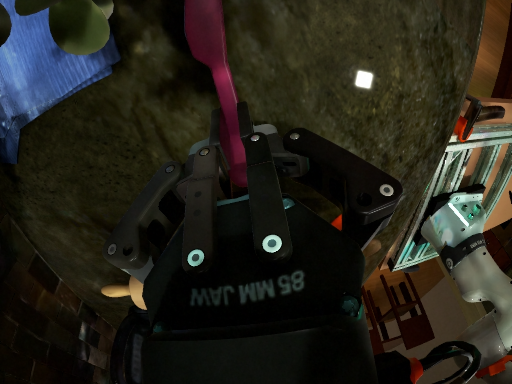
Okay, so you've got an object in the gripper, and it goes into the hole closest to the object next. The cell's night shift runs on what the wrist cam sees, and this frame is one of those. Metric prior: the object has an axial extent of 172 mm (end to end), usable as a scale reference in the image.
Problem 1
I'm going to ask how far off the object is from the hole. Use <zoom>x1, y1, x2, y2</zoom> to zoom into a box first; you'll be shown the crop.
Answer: <zoom>190, 100, 330, 240</zoom>
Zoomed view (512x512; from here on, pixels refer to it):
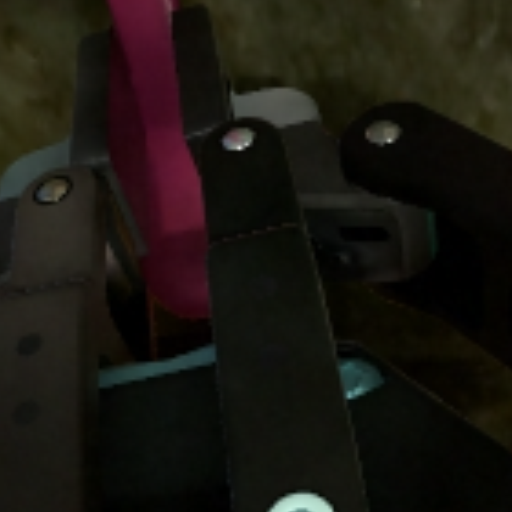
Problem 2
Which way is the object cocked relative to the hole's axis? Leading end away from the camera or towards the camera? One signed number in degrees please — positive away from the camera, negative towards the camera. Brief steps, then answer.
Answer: Leading end at (208, 316)
50 mm back along its center line: (158, 110)
If it were straight, that would be at (161, 108)
The difference has a component of 1.1 px towards the camera
At about 2.19 px/mm, that's 1.1 / 2.19 = 0.5 mm
Its back end leans asin(0.5 / 50) = 1° that way, so its leading end points away from the camera
Answer: 1
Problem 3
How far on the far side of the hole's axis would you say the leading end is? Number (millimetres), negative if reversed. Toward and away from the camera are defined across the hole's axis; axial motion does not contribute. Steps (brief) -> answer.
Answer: Leading end at (208, 316), hole at (170, 351)
Gap along the axis ≈ 3.6 mm
Pushed straight in, it lands at (211, 329)
Its miss has a component of 11.6 px away from the camera
Scale that way ≈ 2.92 px/mm
Offset = 11.6 / 2.92 = 4.0 mm
Answer: 4.0
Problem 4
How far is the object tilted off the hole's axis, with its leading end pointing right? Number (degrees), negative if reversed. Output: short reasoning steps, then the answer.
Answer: Leading end at (208, 316)
50 mm back along its center line: (158, 110)
If it were straight, that would be at (161, 108)
The difference has a component of 3.5 px left
At about 5.44 px/mm, that's 3.5 / 5.44 = 0.6 mm
Its back end leans asin(0.6 / 50) = 1° that way, so its leading end points right
Answer: 1
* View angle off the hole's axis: 50°
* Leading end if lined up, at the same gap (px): (166, 338)
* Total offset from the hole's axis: 10.6 mm
